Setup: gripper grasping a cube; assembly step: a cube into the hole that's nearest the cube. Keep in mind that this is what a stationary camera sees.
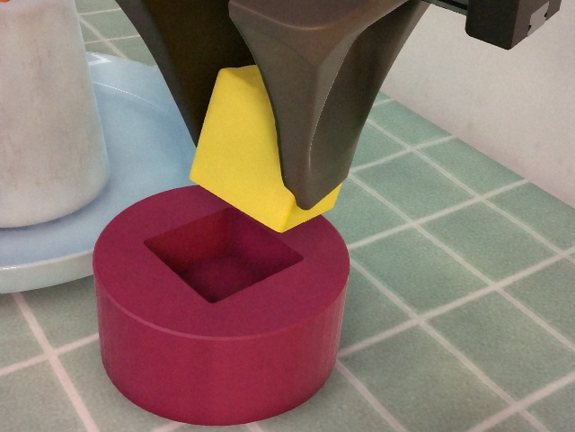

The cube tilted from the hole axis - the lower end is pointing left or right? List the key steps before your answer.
Lower end at (263, 192)
10 mm back along its center line: (273, 163)
If it were straight, that would be at (264, 164)
The difference has a component of 8.5 px right
At about 3.35 px/mm, that's 8.5 / 3.35 = 2.5 mm
Its tail end leans asin(2.5 / 10) = 14° that way, so its lower end points left
=> left
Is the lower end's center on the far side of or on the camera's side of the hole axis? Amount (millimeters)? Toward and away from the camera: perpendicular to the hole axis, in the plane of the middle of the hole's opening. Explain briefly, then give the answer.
Lower end at (263, 192), hole at (223, 250)
Gap along the axis ≈ 18.0 mm
Pushed straight in, it lands at (260, 240)
Its miss has a component of 11.6 px away from the camera
Scale that way ≈ 1.9 px/mm
Offset = 11.6 / 1.9 = 6.1 mm
=> 6.1 mm to the far side
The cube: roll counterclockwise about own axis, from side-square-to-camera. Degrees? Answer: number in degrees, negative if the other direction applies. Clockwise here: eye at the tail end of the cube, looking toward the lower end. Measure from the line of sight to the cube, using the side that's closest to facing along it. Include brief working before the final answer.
Across its lower end, its midline runs from (219, 167) to (309, 219)
Square to the camera, that would run from (209, 173) to (316, 211)
So it's rolled about 25° clockwise
=> -25
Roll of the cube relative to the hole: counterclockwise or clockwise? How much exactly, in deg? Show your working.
Across its lower end, its midline runs from (219, 167) to (309, 219)
Matched to the hole, that would run from (229, 165) to (299, 222)
So it's rolled about 16° counterclockwise
=> 16° counterclockwise
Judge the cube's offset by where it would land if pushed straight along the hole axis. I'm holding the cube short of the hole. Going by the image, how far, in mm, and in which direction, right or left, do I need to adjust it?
11.5 mm, left
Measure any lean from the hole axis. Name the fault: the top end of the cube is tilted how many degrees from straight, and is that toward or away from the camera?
8 degrees away from the camera
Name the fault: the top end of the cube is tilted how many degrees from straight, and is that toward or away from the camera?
8 degrees away from the camera
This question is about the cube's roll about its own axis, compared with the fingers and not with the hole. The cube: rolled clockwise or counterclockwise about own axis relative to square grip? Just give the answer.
counterclockwise
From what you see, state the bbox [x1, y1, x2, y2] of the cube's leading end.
[186, 158, 334, 233]
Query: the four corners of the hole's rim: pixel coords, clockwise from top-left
(140, 242), (233, 204), (306, 258), (210, 305)
